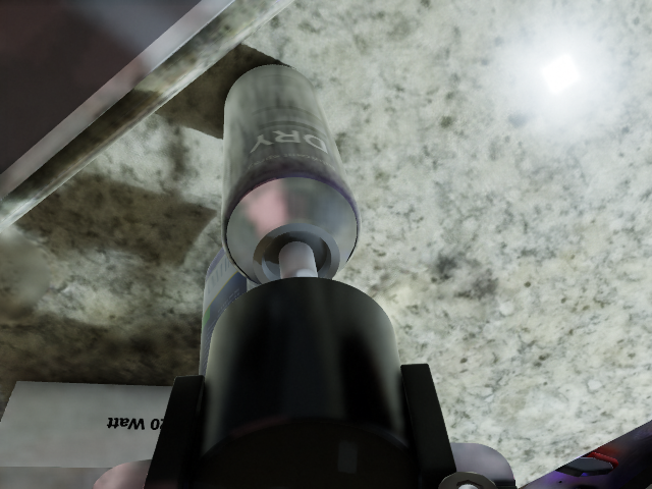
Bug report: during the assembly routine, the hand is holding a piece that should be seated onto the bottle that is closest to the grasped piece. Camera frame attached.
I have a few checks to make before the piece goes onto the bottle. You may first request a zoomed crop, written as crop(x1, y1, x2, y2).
crop(160, 169, 480, 489)
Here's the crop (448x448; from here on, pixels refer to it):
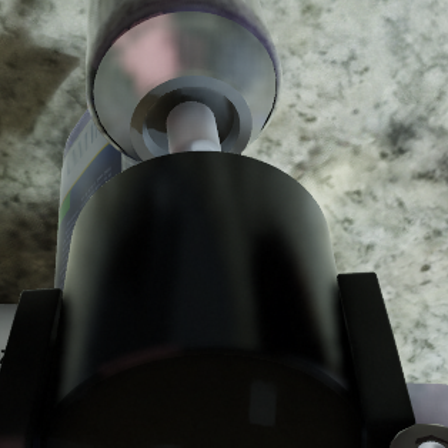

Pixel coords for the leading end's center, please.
[201, 253]

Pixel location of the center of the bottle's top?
[196, 162]

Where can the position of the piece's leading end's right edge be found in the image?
[330, 240]

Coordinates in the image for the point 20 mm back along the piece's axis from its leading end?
[202, 330]

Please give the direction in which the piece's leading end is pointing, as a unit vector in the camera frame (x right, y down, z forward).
[-0.04, -0.56, 0.83]

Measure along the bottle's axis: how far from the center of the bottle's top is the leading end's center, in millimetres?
31 mm

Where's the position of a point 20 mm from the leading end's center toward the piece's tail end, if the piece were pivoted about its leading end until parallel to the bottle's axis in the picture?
[212, 328]

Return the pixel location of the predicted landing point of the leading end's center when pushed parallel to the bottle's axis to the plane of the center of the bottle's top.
[188, 161]

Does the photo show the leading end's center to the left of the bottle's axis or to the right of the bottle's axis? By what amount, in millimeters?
2 mm left

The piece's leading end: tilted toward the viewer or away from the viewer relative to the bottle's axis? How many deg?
1° toward

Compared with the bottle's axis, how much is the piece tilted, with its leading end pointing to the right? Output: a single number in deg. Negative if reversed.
5
